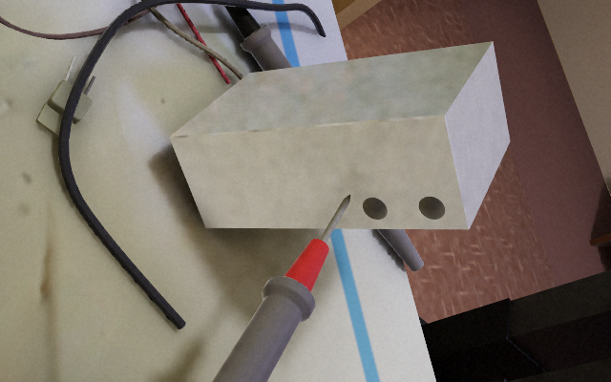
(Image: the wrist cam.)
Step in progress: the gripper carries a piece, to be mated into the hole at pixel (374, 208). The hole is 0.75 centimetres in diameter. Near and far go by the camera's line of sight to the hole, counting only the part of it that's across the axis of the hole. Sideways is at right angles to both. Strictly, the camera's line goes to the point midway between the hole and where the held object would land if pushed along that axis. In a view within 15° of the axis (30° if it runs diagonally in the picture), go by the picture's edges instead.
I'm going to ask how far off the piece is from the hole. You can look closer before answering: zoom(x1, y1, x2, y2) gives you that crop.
zoom(270, 140, 400, 270)
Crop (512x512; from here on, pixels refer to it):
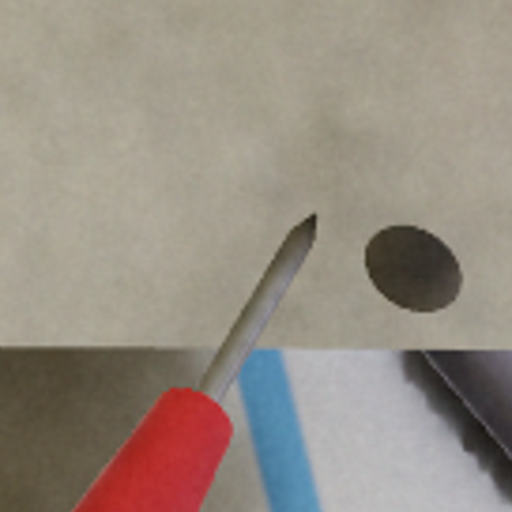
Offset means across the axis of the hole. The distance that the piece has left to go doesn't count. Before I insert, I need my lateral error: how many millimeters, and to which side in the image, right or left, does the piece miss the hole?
8 mm, left
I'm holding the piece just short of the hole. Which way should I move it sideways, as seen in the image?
Right.
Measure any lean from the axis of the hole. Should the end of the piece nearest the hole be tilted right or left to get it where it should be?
right
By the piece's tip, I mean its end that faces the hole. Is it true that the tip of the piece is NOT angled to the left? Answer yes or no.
no
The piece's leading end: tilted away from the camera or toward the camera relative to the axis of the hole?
toward
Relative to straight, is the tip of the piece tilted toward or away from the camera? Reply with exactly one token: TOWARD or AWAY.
TOWARD
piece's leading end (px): [317, 211]
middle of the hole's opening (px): [412, 269]
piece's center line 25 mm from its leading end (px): [177, 446]
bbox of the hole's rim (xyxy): [364, 225, 462, 312]
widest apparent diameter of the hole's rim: 104 px
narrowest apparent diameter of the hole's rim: 79 px
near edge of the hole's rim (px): [436, 236]
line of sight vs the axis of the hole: 40°
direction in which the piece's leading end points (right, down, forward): [0.42, -0.63, 0.66]
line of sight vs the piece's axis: 47°
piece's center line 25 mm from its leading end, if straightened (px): [172, 406]
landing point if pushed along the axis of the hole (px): [317, 210]
